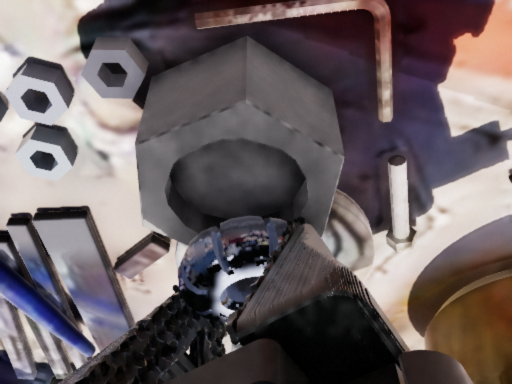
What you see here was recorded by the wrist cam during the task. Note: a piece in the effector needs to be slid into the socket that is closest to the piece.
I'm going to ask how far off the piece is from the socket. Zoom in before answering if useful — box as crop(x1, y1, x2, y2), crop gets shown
crop(140, 74, 450, 384)
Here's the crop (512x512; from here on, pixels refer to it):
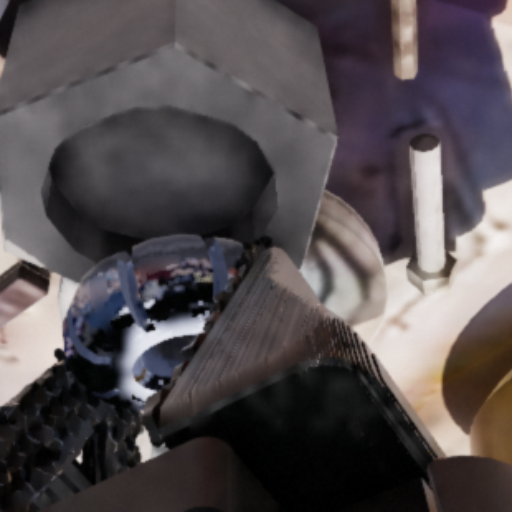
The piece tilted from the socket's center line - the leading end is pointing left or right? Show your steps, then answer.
Leading end at [169, 292]
10 mm back along its center line: [178, 338]
If it were straight, that would be at [168, 336]
The difference has a component of 10.0 px right
At about 5.68 px/mm, that's 10.0 / 5.68 = 1.8 mm
Its tail end leans asin(1.8 / 10) = 10° that way, so its leading end points left
So: Left
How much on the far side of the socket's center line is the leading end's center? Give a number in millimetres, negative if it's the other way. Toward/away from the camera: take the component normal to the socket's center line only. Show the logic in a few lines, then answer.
Leading end at [169, 292], socket at [160, 199]
Gap along the axis ≈ 5.1 mm
Pushed straight in, it lands at [170, 271]
Its miss has a component of 71.6 px farther from the camera
Scale that way ≈ 3.79 px/mm
Offset = 71.6 / 3.79 = 18.9 mm
So: 18.9
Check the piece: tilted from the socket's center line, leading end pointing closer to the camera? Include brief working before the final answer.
Leading end at [169, 292]
10 mm back along its center line: [178, 338]
If it were straight, that would be at [168, 336]
The difference has a component of 1.8 px farther from the camera
At about 3.44 px/mm, that's 1.8 / 3.44 = 0.5 mm
Its tail end leans asin(0.5 / 10) = 3° that way, so its leading end points closer to the camera
So: Yes
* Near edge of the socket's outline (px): [162, 105]
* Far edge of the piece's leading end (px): [167, 347]
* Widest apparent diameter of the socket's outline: 239 px
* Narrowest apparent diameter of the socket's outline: 171 px
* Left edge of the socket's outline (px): [40, 197]
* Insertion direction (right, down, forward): [0.00, -0.69, 0.72]
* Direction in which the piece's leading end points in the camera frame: [-0.18, -0.72, 0.67]
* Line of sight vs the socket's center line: 44°
